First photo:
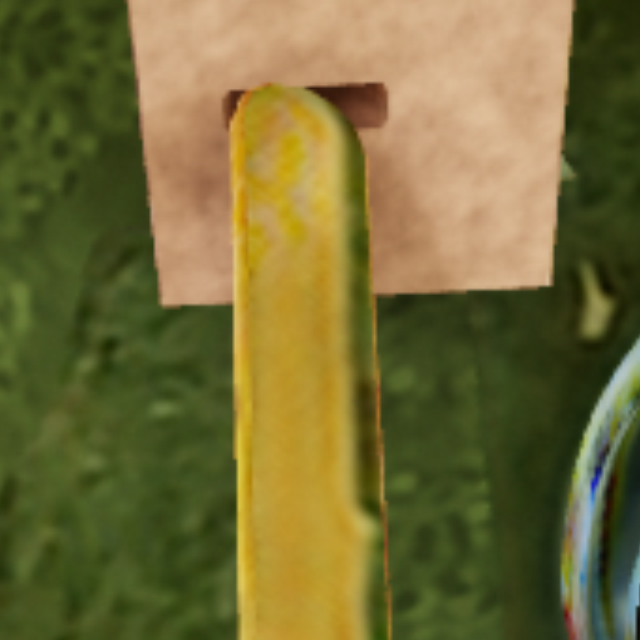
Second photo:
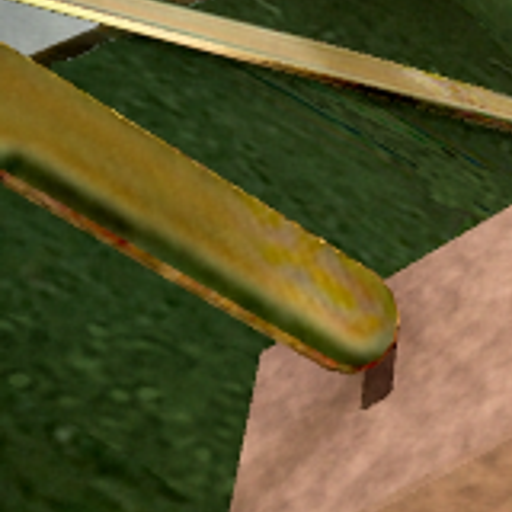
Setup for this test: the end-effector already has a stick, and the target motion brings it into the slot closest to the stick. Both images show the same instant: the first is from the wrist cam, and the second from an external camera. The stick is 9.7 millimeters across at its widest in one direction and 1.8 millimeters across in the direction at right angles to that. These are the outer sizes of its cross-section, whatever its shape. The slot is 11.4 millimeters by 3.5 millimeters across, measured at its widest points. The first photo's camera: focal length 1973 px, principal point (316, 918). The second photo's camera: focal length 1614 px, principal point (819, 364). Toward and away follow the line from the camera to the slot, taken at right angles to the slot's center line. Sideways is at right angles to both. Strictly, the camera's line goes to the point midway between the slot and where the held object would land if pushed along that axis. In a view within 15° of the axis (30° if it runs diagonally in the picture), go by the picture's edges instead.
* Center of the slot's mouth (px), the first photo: (306, 109)
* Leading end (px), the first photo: (297, 92)
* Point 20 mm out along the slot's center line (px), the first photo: (319, 293)
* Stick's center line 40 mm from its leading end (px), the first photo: (316, 599)
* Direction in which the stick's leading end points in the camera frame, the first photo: [-0.03, -0.93, 0.38]
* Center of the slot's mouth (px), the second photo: (380, 359)
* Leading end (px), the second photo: (392, 344)
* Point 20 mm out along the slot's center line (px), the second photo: (209, 209)
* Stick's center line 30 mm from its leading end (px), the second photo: (68, 152)
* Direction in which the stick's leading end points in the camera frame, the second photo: [0.69, 0.49, 0.54]
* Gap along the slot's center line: 0.3 mm
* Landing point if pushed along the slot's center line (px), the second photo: (394, 347)
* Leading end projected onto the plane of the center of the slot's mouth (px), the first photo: (297, 89)

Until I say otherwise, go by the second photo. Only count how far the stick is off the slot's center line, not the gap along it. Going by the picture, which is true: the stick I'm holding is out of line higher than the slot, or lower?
higher

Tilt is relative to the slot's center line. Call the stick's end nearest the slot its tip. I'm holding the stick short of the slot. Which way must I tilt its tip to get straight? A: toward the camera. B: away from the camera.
B

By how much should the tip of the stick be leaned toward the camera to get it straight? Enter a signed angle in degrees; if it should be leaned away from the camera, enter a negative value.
-8°

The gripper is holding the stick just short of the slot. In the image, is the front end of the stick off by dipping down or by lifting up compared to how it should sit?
up

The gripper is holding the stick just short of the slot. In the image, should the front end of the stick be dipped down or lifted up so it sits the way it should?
down

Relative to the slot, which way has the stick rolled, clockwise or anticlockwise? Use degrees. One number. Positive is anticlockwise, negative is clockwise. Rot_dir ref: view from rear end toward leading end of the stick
-27
